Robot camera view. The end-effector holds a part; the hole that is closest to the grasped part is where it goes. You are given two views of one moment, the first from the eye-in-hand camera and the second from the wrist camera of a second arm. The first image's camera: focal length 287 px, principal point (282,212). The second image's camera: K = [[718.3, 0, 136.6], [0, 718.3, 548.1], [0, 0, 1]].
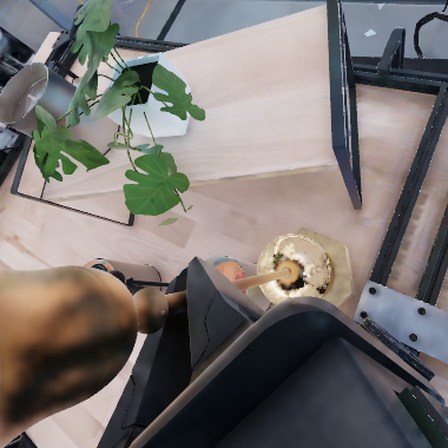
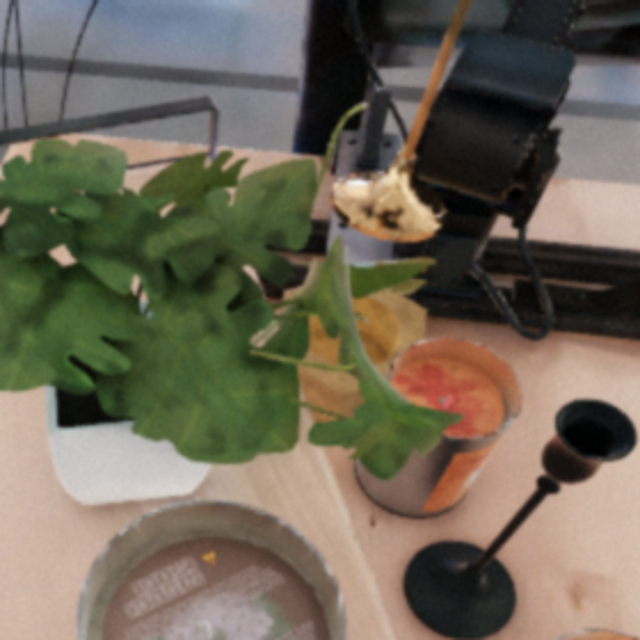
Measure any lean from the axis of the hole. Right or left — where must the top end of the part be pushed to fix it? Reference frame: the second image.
It must be pushed to the left.
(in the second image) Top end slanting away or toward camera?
away
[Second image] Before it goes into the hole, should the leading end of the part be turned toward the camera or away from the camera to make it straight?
away
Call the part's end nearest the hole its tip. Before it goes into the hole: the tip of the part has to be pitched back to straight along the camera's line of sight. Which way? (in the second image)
Away from the lens
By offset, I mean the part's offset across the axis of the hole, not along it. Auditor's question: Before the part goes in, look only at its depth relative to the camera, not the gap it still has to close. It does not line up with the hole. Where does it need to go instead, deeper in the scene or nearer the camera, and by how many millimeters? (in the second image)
Nearer the camera, 10.8 mm
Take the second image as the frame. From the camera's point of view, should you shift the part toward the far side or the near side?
The near side
